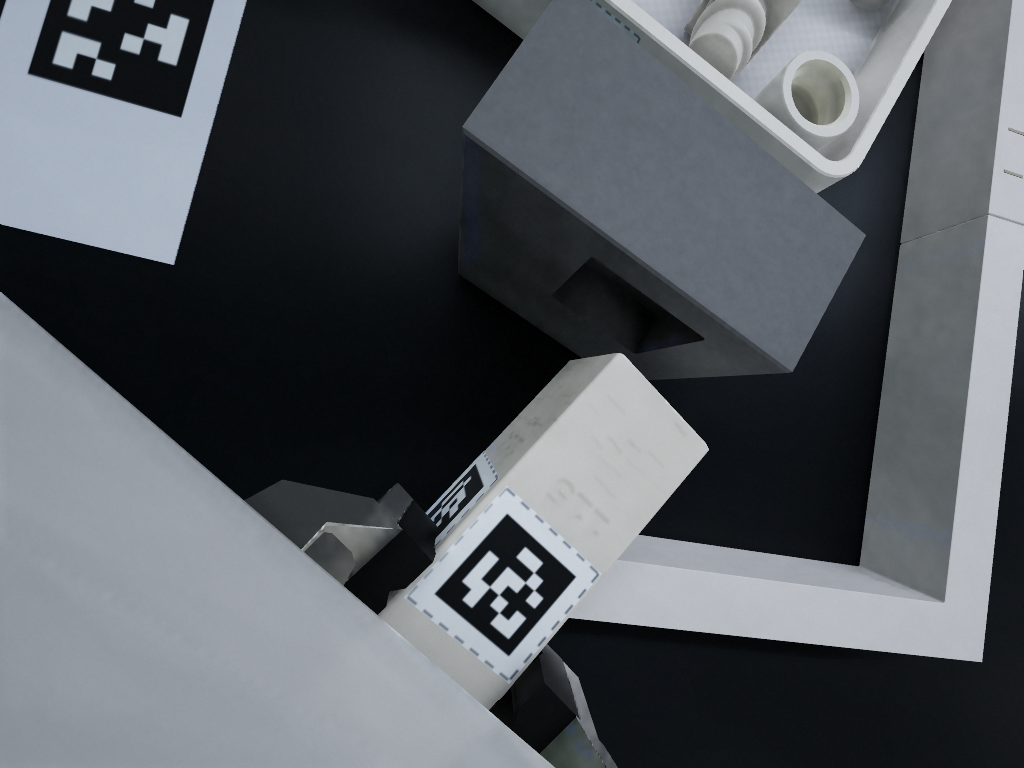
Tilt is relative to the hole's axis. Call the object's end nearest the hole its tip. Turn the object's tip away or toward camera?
toward

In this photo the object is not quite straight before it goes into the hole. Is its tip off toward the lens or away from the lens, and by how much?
Away from the lens, 4°

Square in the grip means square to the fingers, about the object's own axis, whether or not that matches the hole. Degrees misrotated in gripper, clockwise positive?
+3°

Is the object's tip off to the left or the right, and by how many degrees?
The right, 11°

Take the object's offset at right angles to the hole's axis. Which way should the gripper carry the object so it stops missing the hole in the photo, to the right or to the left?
It should carry it to the left.

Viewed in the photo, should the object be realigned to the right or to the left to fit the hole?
Left

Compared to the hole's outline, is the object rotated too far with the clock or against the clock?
with

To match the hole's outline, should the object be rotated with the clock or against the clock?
against

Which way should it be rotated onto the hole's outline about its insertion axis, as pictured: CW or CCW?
CCW

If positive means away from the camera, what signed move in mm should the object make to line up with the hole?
-3.1 mm

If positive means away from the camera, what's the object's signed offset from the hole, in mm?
+3.1 mm
